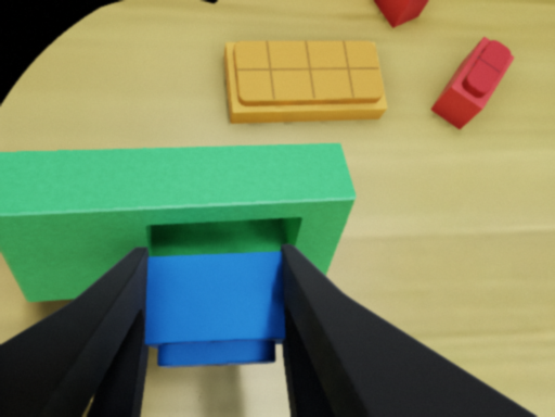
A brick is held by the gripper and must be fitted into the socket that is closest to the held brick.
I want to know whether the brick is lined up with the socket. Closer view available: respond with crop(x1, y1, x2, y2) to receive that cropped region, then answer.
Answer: crop(80, 77, 420, 417)
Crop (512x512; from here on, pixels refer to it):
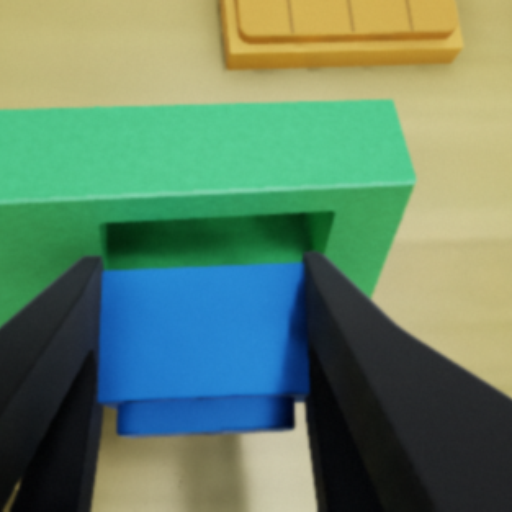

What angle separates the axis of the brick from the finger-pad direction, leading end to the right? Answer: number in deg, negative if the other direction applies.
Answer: 0

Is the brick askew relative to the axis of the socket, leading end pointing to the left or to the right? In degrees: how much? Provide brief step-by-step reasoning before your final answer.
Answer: Leading end at (206, 278)
20 mm back along its center line: (207, 407)
If it were straight, that would be at (218, 396)
The difference has a component of 12.7 px to the left
At about 6.79 px/mm, that's 12.7 / 6.79 = 1.9 mm
Its tail end leans asin(1.9 / 20) = 5° that way, so its leading end points to the right
=> Right, 5°

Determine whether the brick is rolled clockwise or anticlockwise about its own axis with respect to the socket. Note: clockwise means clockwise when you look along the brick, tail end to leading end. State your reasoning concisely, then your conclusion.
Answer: Across its leading end, its midline runs from (108, 282) to (305, 274)
Matched to the socket, that would run from (105, 278) to (304, 277)
So it's rolled about 9° anticlockwise
=> Anticlockwise

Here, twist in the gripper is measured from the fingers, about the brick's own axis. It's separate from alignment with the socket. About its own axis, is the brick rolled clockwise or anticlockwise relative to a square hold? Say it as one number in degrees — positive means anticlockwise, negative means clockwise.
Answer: 5

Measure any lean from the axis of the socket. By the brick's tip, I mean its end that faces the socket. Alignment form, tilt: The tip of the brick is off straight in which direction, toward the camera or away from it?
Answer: The tip is off straight by 17° toward the camera.

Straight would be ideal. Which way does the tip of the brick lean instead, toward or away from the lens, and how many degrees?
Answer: Toward the lens, 17°
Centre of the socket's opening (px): (217, 253)
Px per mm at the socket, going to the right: 6.2
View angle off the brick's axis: 77°
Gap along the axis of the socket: 4.5 mm
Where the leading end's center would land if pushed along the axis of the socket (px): (204, 254)
